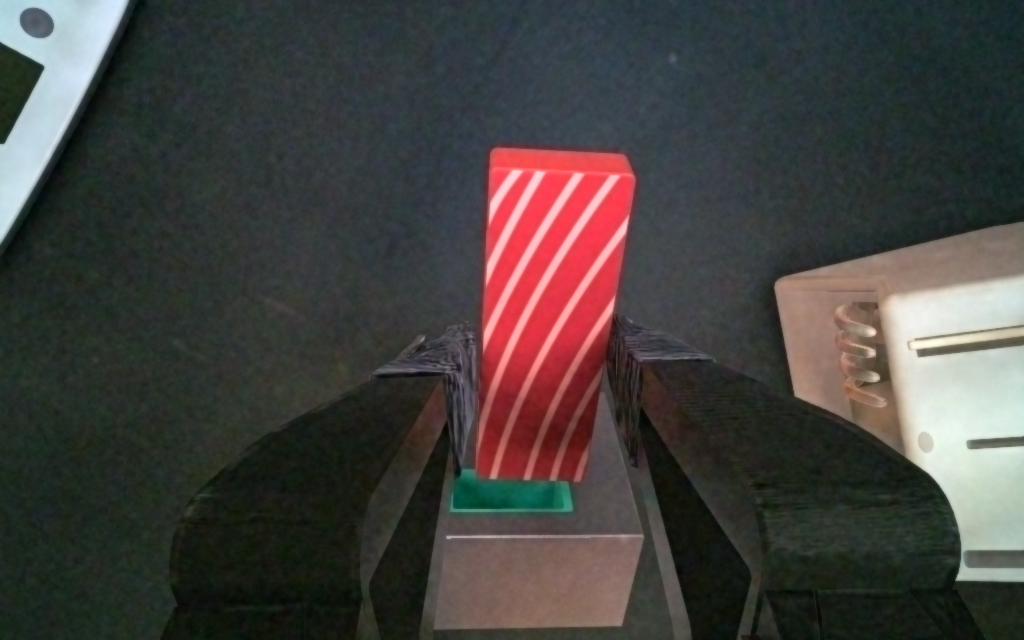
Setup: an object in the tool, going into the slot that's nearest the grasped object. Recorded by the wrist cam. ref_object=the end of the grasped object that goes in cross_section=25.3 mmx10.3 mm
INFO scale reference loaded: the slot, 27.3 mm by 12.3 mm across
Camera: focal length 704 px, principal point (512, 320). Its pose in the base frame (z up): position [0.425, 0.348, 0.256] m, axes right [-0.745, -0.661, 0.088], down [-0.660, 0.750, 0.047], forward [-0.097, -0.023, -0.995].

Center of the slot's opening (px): (507, 489)
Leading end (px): (529, 465)
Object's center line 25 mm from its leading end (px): (538, 382)
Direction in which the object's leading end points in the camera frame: [-0.06, 0.83, 0.56]
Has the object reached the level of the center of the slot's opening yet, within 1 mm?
No
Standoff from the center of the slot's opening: 13.1 mm
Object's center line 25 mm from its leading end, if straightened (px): (538, 382)
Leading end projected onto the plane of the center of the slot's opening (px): (525, 503)
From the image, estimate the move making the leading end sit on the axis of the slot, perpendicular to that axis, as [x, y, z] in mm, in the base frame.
[4.6, 0.9, -3.9]
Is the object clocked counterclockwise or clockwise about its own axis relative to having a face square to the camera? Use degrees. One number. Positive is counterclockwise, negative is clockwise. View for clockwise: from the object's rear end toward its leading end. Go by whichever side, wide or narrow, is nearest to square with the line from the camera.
6.7
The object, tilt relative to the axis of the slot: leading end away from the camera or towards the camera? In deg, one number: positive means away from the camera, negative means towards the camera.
0.5
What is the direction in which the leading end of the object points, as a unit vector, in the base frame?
[-0.55, 0.65, -0.52]
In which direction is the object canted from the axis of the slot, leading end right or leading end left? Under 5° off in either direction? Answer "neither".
neither
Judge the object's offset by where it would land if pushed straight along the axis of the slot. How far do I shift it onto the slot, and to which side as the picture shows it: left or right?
4.7 mm to the left
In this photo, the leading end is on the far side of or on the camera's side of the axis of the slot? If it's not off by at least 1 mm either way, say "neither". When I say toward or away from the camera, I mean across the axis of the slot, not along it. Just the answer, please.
Camera's side
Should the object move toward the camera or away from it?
away
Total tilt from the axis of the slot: 0.5°
